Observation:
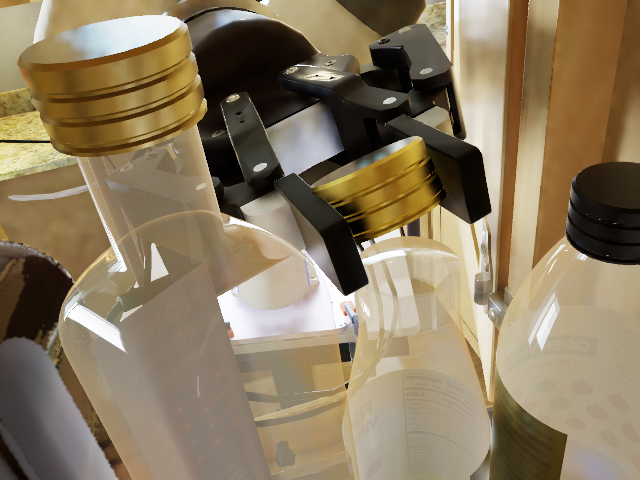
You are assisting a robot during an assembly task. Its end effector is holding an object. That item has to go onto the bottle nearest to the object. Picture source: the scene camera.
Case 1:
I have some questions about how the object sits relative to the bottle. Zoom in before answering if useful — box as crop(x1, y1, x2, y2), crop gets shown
crop(290, 150, 550, 410)
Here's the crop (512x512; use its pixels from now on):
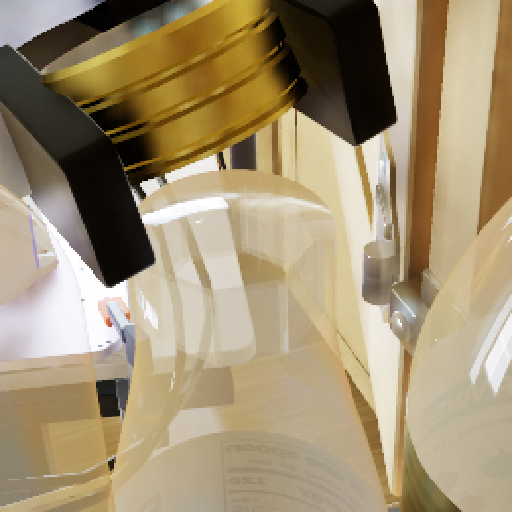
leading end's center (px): (196, 135)
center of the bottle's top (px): (228, 229)
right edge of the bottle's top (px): (336, 223)
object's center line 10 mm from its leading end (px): (166, 72)
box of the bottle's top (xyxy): [123, 169, 336, 299]
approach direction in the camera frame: [0.13, 0.82, 0.56]
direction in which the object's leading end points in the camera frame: [0.43, 0.88, 0.18]
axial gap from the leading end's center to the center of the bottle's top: 18.9 mm
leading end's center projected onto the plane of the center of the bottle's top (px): (203, 239)
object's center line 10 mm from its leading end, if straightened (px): (191, 74)
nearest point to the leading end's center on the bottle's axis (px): (222, 125)

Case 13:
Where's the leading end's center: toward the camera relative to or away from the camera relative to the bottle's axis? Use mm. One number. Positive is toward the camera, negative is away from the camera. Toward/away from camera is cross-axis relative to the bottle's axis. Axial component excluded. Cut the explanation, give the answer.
2.2

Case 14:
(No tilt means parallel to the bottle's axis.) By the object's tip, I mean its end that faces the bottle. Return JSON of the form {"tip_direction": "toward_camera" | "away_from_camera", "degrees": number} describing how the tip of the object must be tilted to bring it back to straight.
{"tip_direction": "away_from_camera", "degrees": 21}

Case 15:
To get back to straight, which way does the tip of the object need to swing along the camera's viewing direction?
Away from the camera

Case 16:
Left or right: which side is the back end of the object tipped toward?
Left
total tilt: 28°
